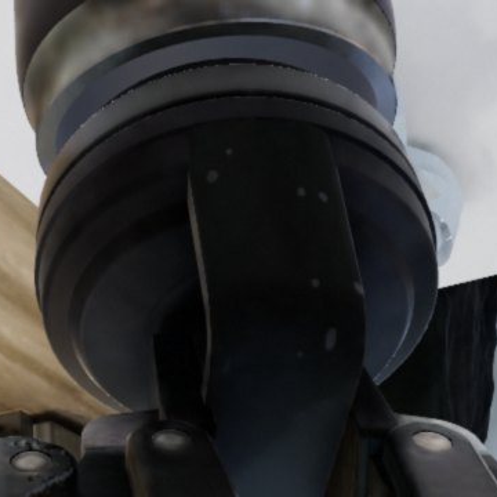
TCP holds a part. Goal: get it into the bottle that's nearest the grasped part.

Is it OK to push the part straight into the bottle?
Not yet. Tilt the part's back end 21° away from the viewer, pivoting on its leading end. Then guide it straight in.
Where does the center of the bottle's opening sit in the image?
(215, 141)
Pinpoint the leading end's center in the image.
(221, 201)
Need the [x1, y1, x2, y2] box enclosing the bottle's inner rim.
[54, 35, 377, 220]
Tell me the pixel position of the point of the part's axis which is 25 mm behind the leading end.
(234, 283)
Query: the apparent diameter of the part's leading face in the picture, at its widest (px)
332
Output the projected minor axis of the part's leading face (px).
254
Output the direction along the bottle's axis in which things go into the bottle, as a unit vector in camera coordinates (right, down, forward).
[-0.07, -0.88, 0.46]
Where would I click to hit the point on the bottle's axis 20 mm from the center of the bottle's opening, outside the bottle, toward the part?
(226, 221)
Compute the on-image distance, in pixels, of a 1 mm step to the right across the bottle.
4.6
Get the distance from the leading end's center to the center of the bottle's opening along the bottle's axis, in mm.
15.0
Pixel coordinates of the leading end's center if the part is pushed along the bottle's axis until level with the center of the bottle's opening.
(213, 142)
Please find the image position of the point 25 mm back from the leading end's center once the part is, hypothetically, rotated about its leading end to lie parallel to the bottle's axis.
(237, 309)
